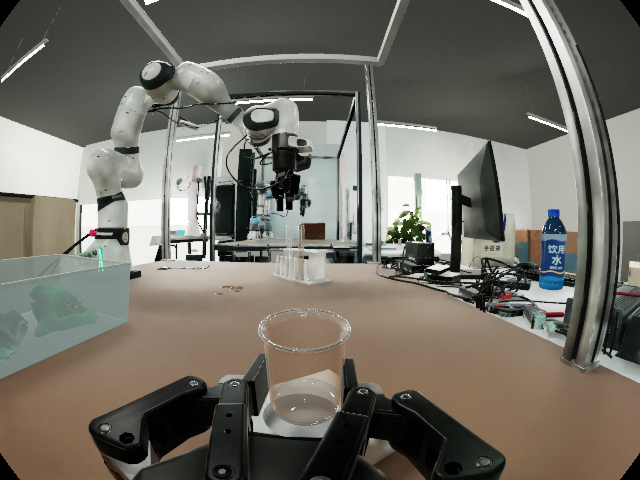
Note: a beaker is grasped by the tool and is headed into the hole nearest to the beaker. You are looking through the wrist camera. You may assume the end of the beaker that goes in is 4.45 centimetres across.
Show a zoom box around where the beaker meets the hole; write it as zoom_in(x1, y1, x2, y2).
zoom_in(190, 250, 390, 450)
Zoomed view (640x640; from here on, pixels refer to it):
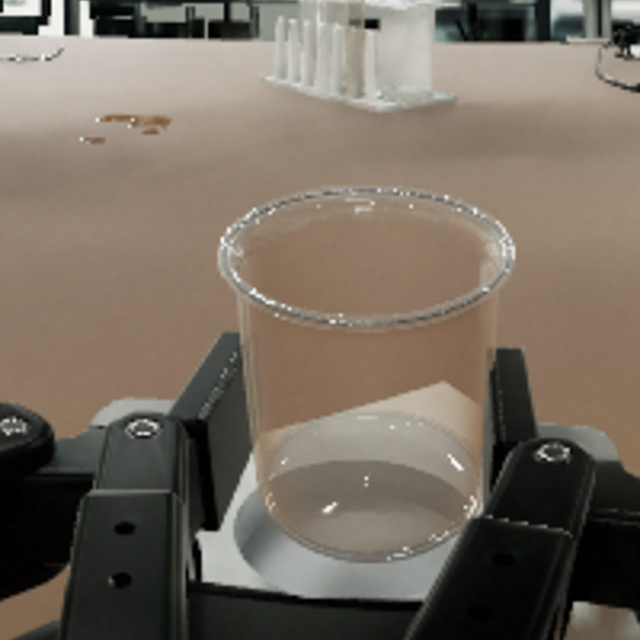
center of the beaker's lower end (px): (371, 492)
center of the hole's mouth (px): (356, 524)
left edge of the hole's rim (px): (233, 521)
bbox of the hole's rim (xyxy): [233, 459, 479, 604]
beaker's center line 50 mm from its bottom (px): (366, 286)
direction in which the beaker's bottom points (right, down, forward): [-0.01, 0.99, 0.16]
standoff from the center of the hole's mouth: 0.8 cm
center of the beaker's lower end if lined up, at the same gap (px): (355, 494)

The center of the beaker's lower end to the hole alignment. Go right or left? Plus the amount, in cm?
left, 0.3 cm

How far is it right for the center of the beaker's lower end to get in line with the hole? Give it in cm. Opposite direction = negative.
-0.3

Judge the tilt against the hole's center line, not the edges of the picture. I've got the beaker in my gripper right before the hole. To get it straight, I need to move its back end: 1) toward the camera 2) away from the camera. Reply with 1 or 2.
2

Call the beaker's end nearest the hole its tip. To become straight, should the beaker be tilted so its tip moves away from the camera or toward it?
It should be tilted so its tip moves toward the camera.
